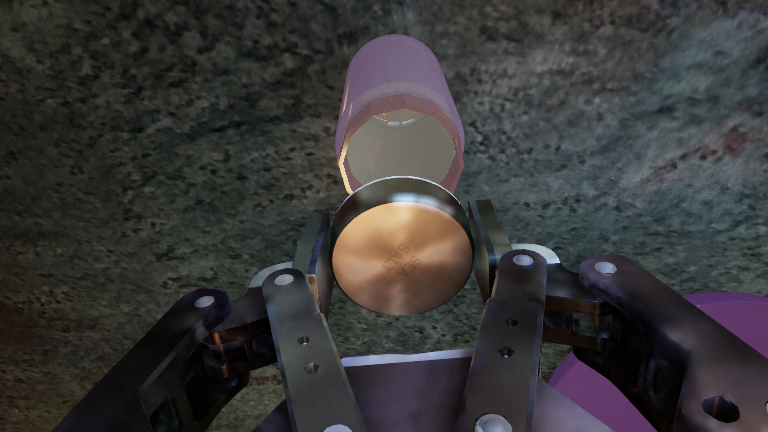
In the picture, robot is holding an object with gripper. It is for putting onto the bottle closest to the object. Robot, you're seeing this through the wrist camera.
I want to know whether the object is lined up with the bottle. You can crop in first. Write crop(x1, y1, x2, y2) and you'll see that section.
crop(210, 42, 600, 432)
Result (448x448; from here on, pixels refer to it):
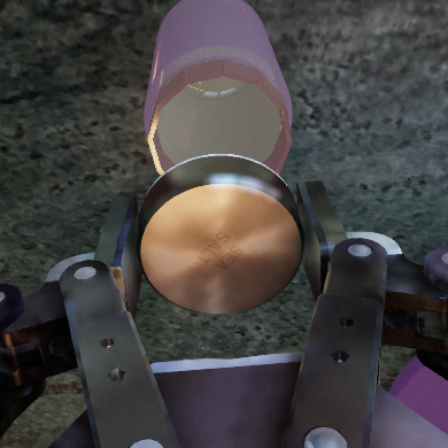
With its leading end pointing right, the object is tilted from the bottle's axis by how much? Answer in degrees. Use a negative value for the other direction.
-1
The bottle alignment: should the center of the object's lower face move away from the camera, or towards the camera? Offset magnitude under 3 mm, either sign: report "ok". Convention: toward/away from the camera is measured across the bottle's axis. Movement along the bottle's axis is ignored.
towards
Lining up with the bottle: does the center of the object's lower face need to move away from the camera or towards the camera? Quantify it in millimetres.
23.7 mm towards
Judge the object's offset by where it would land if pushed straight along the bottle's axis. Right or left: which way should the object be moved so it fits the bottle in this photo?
right
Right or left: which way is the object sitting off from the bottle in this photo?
left
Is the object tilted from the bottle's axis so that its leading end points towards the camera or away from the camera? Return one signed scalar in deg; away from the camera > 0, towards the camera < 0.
-2
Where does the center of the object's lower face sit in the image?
(218, 223)
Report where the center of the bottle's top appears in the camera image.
(220, 140)
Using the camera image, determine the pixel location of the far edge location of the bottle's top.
(224, 202)
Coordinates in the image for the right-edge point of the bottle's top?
(292, 135)
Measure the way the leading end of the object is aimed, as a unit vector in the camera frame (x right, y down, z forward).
[-0.03, -0.52, 0.85]
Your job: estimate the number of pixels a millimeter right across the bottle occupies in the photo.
3.7
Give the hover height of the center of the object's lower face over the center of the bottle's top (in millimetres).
3.7
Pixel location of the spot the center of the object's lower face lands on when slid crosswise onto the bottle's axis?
(220, 146)
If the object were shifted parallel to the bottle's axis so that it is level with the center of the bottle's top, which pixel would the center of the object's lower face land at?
(217, 216)
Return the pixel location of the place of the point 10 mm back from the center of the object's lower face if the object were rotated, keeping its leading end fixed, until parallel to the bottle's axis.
(219, 243)
